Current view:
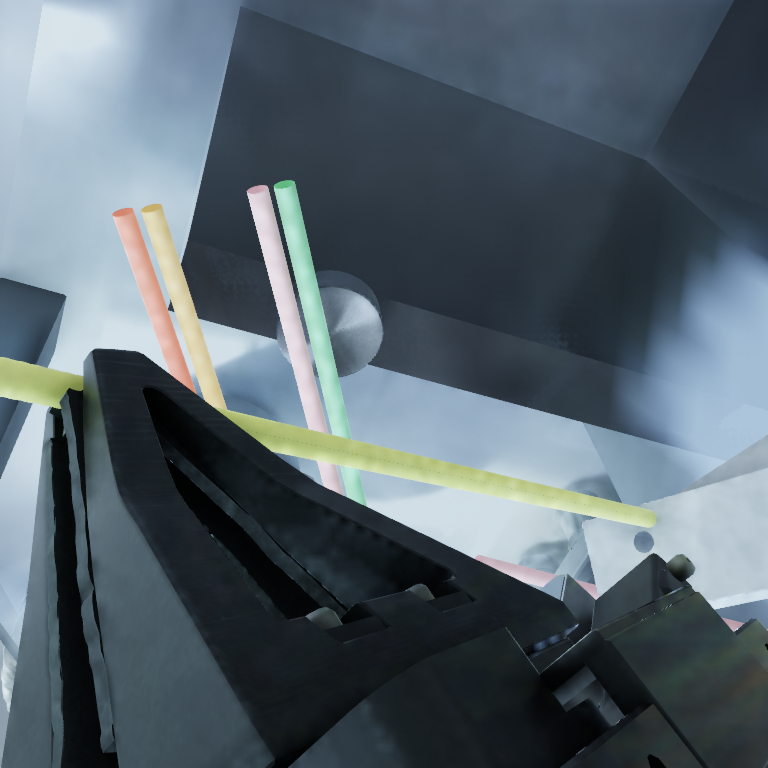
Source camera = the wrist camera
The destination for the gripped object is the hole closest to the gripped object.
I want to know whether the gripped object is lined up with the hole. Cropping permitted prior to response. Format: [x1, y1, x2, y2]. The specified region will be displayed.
[610, 460, 720, 570]
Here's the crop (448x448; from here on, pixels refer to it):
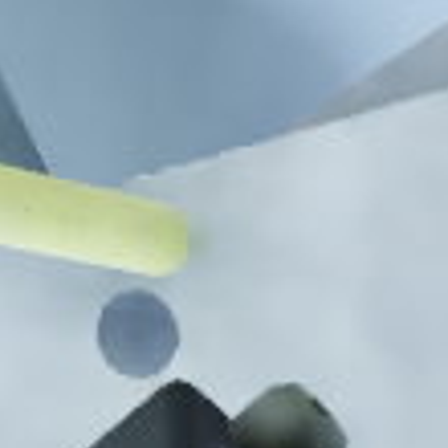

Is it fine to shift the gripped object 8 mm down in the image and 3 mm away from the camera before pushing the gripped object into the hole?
Yes. It's already straight, so go ahead.
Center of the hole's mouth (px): (137, 334)
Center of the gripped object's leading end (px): (154, 238)
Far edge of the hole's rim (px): (96, 327)
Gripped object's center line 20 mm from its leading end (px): (38, 213)
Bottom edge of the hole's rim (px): (132, 378)
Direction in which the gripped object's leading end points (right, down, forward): [0.67, 0.21, 0.71]
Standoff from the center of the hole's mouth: 4 mm
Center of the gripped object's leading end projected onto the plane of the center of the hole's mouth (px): (178, 242)
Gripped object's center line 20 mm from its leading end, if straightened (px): (39, 217)
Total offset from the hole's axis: 8 mm
